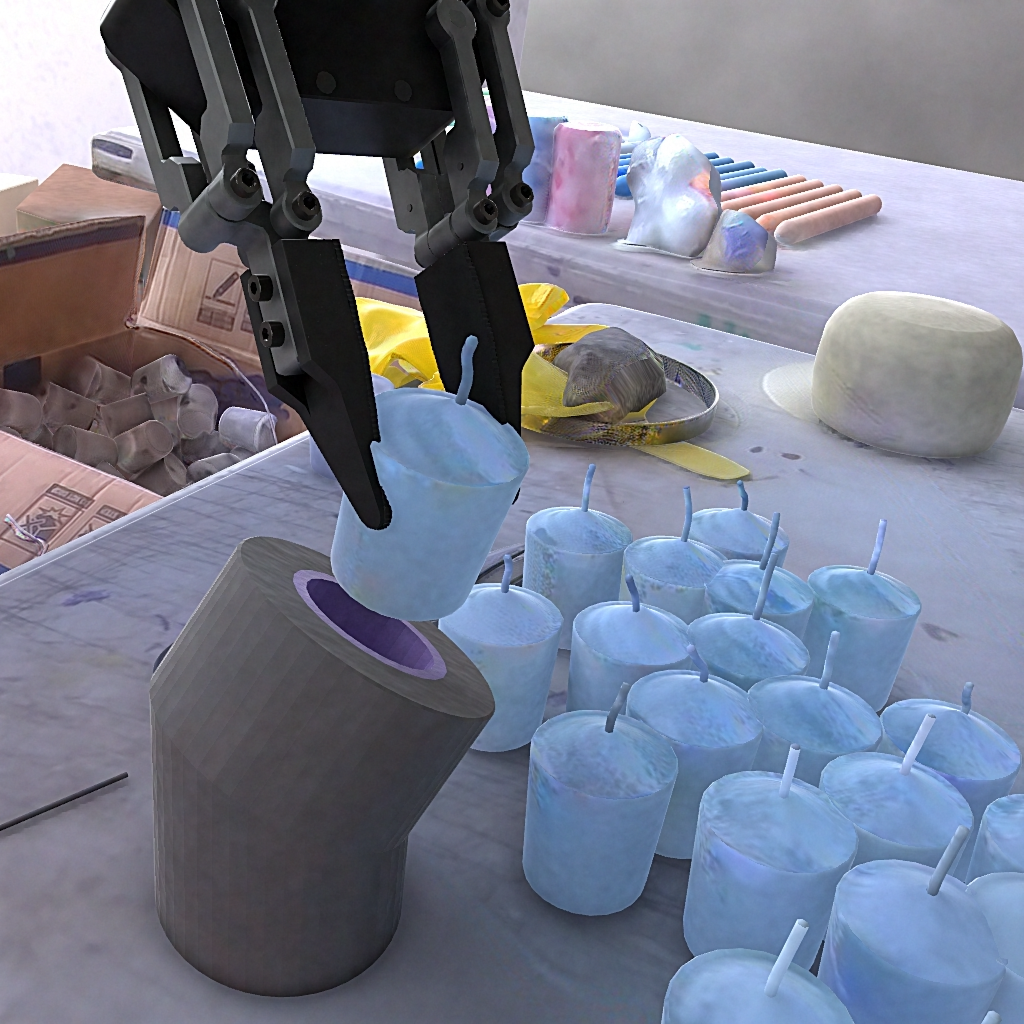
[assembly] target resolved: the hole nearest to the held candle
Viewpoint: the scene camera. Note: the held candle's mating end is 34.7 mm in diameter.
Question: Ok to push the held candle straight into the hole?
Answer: Not yet. Tilt the held candle's back end 12° right and 26° away from the camera, pivoting on its leading end. Move the held candle 0.8 mm right and 1.5 mm away from the camera. Then slide it straight in.
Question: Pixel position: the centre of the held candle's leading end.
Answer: [399, 576]
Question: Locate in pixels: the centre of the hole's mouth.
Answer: [371, 623]
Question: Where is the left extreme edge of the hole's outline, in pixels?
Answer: [307, 580]
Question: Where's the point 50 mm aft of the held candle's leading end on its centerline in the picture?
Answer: [458, 397]
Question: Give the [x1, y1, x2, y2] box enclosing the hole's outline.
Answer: [306, 578, 434, 670]
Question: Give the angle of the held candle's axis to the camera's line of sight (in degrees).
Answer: 52°
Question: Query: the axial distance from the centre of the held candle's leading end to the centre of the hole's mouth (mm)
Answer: 13.6 mm
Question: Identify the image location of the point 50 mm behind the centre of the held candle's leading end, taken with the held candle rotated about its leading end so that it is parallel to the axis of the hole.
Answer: [520, 399]
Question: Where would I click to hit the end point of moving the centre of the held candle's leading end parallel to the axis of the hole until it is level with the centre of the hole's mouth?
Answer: [367, 623]
